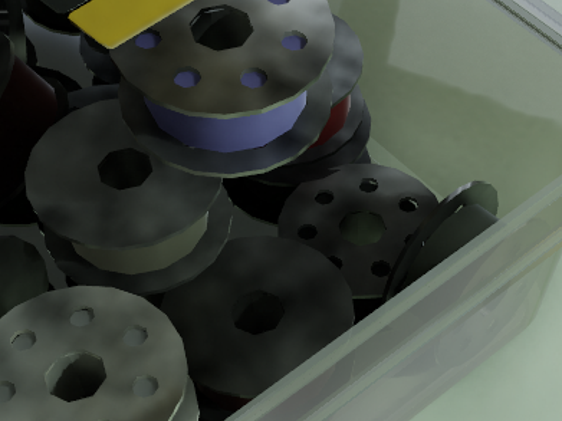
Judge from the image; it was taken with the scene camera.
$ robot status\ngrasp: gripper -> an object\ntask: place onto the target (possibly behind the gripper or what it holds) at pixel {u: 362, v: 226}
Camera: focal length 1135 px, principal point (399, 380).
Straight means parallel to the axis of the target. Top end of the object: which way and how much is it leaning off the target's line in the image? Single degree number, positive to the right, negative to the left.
2.9°

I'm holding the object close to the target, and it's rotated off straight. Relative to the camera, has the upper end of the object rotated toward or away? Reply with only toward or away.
toward

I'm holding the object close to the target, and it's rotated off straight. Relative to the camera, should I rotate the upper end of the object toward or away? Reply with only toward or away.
away

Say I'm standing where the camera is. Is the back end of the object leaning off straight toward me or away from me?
Toward

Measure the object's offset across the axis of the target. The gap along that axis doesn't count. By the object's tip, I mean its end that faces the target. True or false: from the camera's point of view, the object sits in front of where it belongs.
True

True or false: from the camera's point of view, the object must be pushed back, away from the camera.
True

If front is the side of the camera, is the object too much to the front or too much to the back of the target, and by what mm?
Too much to the front, 5.2 mm.

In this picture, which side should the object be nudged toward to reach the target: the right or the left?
It should be nudged toward the right.
